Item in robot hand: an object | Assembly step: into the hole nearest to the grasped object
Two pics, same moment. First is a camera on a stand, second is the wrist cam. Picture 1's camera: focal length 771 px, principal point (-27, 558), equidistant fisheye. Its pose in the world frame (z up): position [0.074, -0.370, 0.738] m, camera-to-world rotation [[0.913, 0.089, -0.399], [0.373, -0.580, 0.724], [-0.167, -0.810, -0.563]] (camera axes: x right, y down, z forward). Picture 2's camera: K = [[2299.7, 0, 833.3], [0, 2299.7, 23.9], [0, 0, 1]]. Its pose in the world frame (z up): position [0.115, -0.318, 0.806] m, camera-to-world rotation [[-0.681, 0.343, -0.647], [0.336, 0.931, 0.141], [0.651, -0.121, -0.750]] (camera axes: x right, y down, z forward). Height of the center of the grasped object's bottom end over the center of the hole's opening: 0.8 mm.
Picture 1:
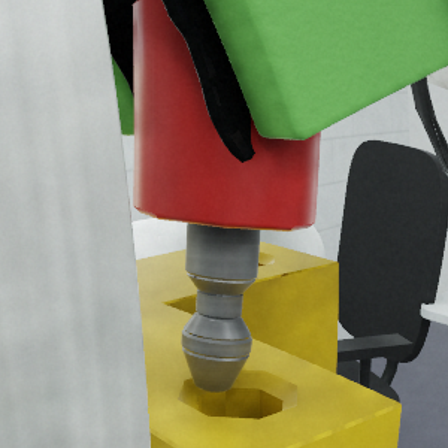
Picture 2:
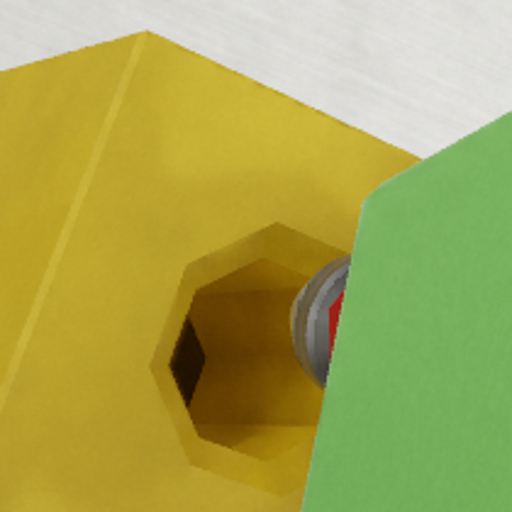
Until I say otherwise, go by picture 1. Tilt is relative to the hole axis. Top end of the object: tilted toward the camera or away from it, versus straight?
Away
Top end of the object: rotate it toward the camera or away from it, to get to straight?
Toward
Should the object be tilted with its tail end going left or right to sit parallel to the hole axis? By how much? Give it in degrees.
left, 6°
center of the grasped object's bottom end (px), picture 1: (212, 387)
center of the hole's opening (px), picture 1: (238, 392)
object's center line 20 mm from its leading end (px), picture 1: (225, 187)
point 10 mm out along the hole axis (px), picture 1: (236, 298)
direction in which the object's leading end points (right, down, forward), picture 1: [0.03, 0.85, 0.52]
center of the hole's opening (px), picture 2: (279, 358)
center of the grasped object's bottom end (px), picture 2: (324, 315)
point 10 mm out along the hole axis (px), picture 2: (385, 355)
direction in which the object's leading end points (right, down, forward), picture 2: [-0.61, -0.02, 0.79]
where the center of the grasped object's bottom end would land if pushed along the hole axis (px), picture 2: (316, 316)
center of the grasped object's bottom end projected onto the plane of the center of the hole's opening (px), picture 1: (212, 395)
